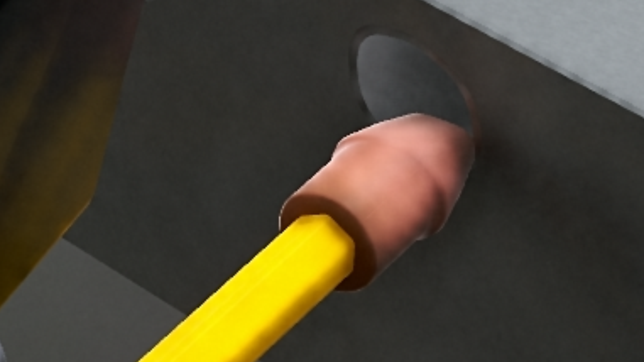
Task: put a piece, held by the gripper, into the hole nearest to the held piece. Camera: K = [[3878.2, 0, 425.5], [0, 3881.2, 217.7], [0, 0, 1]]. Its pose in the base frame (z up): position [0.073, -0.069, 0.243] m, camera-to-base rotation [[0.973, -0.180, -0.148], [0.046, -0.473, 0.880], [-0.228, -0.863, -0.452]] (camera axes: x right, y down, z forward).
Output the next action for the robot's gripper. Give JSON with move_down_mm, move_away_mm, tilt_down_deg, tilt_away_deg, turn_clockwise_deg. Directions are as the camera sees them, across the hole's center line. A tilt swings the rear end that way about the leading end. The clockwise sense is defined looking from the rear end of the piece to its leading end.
{"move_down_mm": -4.8, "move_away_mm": 4.9, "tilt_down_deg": -6, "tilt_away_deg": 11, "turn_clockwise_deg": 0}
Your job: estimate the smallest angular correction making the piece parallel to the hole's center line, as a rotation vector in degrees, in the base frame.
[0, 0, -13]
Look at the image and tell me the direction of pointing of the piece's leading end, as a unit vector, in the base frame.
[0.50, 0.86, 0.00]
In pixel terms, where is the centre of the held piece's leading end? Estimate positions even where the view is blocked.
(444, 135)
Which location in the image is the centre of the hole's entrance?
(414, 101)
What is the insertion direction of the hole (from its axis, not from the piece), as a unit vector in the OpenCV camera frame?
[0.69, -0.47, 0.55]
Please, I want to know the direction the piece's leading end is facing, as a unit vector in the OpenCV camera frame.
[0.53, -0.50, 0.69]
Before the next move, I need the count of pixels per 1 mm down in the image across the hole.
9.6
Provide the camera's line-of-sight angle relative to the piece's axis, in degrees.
45.5°
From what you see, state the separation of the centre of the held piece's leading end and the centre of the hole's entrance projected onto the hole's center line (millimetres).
2.5 mm
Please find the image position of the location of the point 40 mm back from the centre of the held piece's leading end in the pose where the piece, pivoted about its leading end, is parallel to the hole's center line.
(161, 323)
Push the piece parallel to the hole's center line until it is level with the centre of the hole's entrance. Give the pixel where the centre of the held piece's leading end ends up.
(461, 124)
